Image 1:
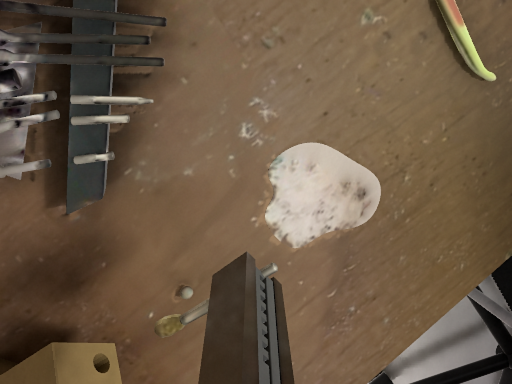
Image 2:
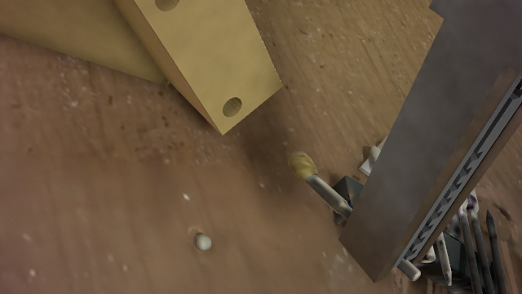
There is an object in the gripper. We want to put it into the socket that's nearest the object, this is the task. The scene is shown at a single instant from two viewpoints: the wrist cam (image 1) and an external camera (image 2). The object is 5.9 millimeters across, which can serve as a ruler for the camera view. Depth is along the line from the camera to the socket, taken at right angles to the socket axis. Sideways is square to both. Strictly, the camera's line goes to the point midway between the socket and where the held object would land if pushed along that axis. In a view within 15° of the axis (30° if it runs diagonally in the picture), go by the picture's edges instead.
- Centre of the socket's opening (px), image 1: [101, 363]
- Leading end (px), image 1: [157, 331]
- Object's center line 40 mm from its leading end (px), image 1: [258, 272]
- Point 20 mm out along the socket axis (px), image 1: [143, 339]
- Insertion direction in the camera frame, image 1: [-0.76, 0.50, 0.41]
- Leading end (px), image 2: [291, 155]
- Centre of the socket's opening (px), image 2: [232, 107]
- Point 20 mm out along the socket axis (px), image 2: [271, 144]
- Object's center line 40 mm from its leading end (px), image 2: [402, 259]
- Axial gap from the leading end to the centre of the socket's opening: 27.7 mm
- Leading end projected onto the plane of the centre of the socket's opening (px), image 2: [234, 102]
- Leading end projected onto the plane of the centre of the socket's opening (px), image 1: [98, 365]
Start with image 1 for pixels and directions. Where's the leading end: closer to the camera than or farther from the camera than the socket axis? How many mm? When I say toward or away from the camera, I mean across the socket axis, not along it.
Closer, 1.6 mm
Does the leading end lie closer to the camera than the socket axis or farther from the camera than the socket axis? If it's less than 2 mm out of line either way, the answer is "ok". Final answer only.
ok
